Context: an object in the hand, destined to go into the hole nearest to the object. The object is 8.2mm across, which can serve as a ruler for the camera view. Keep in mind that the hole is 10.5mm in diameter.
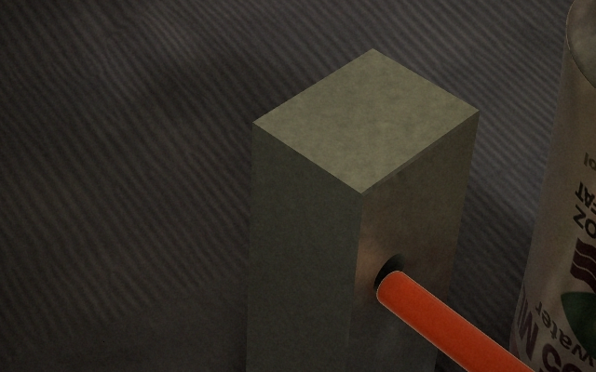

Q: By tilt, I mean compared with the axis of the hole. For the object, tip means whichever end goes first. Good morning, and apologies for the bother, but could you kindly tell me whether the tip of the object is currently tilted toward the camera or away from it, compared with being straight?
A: Away
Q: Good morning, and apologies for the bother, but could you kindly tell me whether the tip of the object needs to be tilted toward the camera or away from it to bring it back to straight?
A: Toward
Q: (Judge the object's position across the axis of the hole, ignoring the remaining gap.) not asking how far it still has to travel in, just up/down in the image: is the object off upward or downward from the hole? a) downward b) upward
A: a
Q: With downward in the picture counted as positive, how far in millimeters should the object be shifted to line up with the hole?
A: -2 mm
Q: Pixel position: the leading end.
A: (390, 286)
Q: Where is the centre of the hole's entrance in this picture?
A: (389, 273)
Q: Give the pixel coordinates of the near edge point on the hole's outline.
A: (381, 268)
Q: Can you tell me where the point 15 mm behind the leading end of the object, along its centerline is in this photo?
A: (438, 323)
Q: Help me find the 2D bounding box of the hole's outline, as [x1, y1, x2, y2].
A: [373, 253, 405, 294]
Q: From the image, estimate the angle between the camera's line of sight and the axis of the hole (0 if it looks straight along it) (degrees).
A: 66 degrees
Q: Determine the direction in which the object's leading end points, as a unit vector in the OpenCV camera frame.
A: [-0.62, -0.46, 0.63]
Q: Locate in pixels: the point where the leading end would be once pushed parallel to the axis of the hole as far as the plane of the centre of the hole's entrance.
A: (383, 282)
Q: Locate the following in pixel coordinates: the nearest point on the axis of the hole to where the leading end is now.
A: (396, 278)
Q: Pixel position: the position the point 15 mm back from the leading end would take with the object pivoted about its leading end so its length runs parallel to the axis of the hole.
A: (444, 324)
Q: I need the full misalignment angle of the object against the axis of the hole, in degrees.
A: 10 degrees
